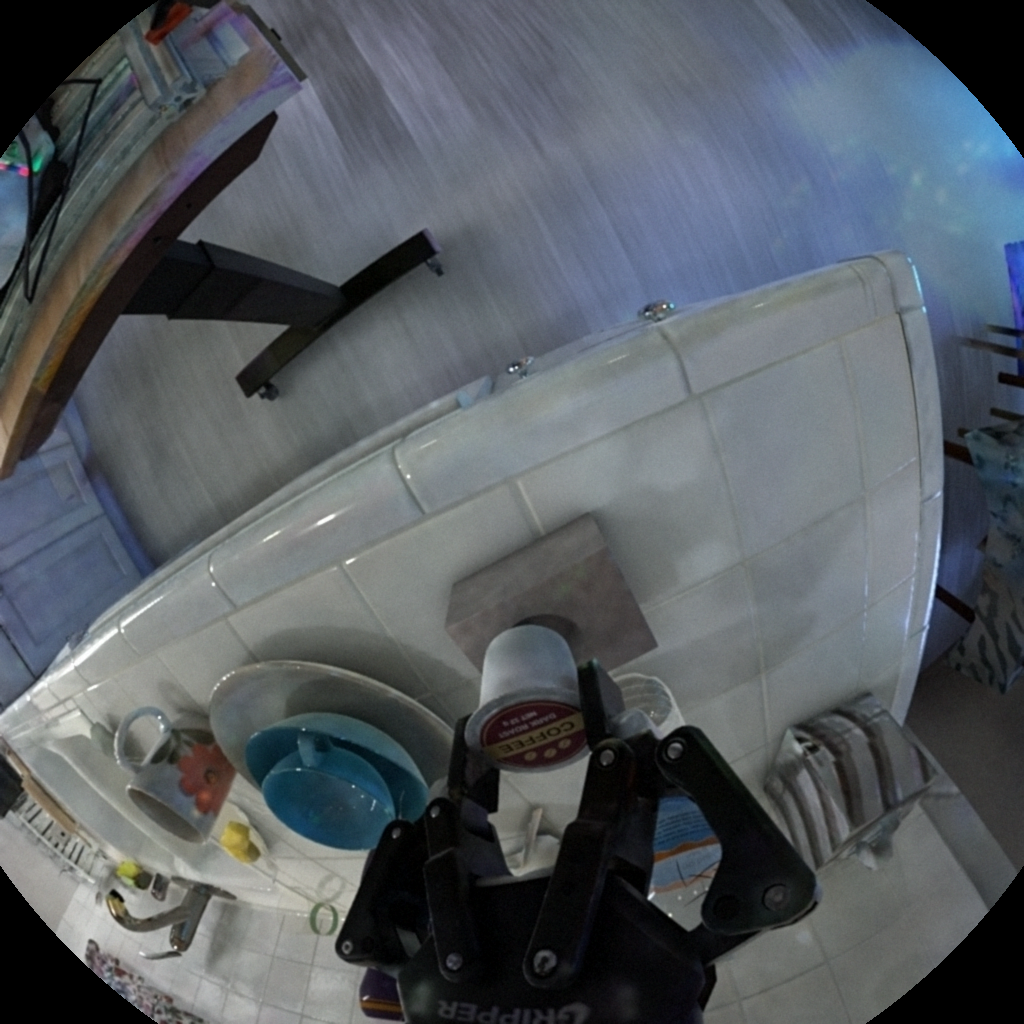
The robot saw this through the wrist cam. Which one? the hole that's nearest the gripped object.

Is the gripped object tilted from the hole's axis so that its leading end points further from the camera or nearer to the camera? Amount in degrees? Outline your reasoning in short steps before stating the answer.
Leading end at (527, 656)
30 mm back along its center line: (532, 706)
If it were straight, that would be at (531, 704)
The difference has a component of 1.6 px further from the camera
At about 1.74 px/mm, that's 1.6 / 1.74 = 0.9 mm
Its back end leans asin(0.9 / 30) = 2° that way, so its leading end points nearer to the camera
Answer: nearer, 2°
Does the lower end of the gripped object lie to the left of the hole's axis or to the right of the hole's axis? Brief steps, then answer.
Leading end at (527, 656), hole at (543, 648)
Gap along the axis ≈ 20.1 mm
Pushed straight in, it lands at (525, 630)
Its miss has a component of 16.3 px to the left
Scale that way ≈ 2.05 px/mm
Offset = 16.3 / 2.05 = 8.0 mm
Answer: left
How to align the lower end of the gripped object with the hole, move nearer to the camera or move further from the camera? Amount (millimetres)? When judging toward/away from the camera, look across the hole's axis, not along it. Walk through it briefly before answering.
Leading end at (527, 656), hole at (543, 648)
Gap along the axis ≈ 20.1 mm
Pushed straight in, it lands at (525, 630)
Its miss has a component of 19.9 px nearer to the camera
Scale that way ≈ 1.61 px/mm
Offset = 19.9 / 1.61 = 12.4 mm
Answer: further, 12.4 mm
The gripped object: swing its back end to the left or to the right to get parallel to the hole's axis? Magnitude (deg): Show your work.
Leading end at (527, 656)
30 mm back along its center line: (532, 706)
If it were straight, that would be at (531, 704)
The difference has a component of 0.8 px to the right
At about 2.6 px/mm, that's 0.8 / 2.6 = 0.3 mm
Its back end leans asin(0.3 / 30) = 1° that way, so its leading end points to the left
Answer: left, 1°
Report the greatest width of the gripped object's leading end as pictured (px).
84 px
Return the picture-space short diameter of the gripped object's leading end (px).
62 px
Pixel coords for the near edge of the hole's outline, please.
(540, 614)
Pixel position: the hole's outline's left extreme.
(502, 653)
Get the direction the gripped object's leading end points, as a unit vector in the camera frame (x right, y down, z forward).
[-0.04, -0.37, 0.93]
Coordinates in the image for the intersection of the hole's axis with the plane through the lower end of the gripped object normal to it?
(547, 675)
